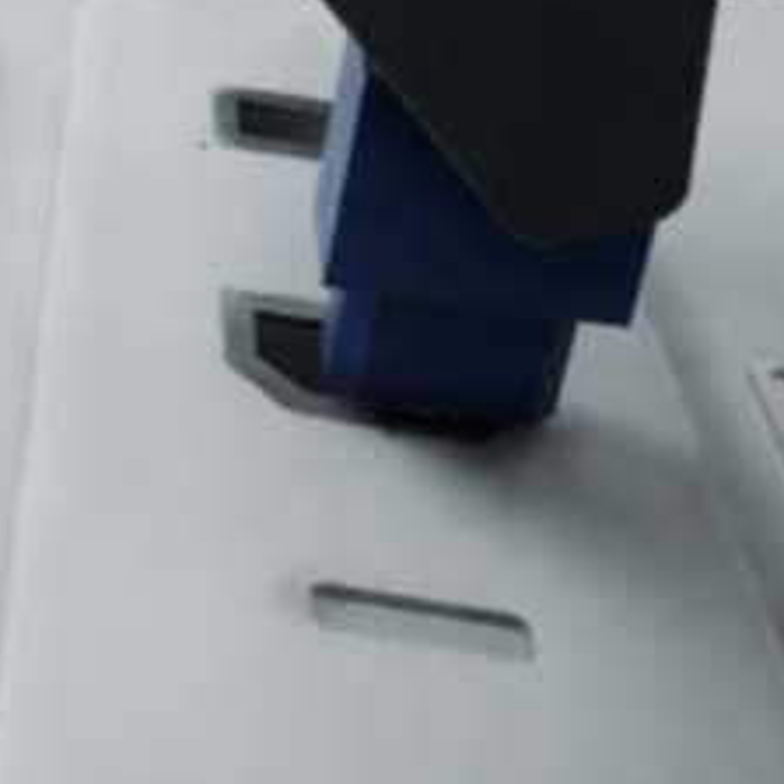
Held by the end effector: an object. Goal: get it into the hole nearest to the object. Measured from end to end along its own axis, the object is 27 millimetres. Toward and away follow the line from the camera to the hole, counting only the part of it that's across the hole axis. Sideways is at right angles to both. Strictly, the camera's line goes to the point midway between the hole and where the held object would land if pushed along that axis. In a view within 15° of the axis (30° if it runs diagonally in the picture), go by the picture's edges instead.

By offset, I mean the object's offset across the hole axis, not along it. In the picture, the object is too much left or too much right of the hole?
Too much right
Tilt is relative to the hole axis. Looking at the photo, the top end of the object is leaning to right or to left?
left
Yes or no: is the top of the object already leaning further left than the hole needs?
yes
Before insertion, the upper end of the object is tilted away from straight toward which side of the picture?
Left
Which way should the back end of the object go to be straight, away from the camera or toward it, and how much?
Toward the camera, 2 degrees.
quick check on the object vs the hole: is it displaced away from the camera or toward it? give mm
toward the camera, 2.1 mm
